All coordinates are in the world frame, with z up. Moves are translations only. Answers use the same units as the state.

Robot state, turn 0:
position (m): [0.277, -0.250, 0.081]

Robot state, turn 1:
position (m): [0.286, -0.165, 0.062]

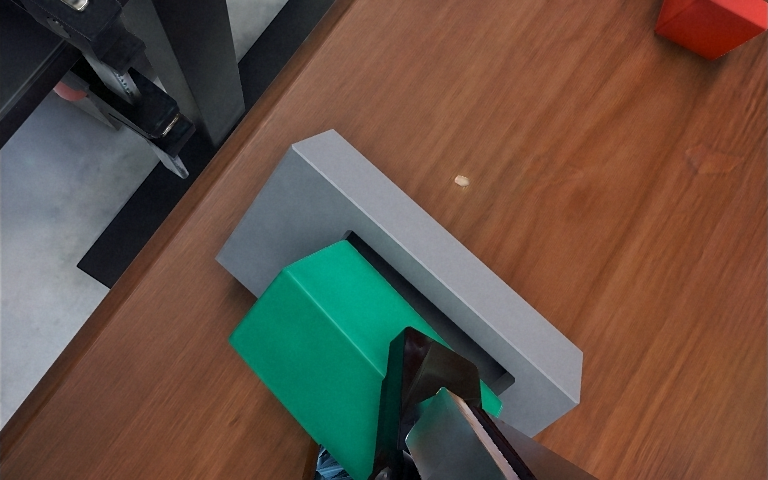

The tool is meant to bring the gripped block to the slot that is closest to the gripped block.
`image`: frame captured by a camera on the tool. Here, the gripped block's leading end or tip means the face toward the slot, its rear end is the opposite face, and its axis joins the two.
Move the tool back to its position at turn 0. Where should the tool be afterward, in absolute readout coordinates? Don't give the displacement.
[0.277, -0.250, 0.081]

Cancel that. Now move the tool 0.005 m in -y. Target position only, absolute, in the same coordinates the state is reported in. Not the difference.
[0.286, -0.170, 0.062]
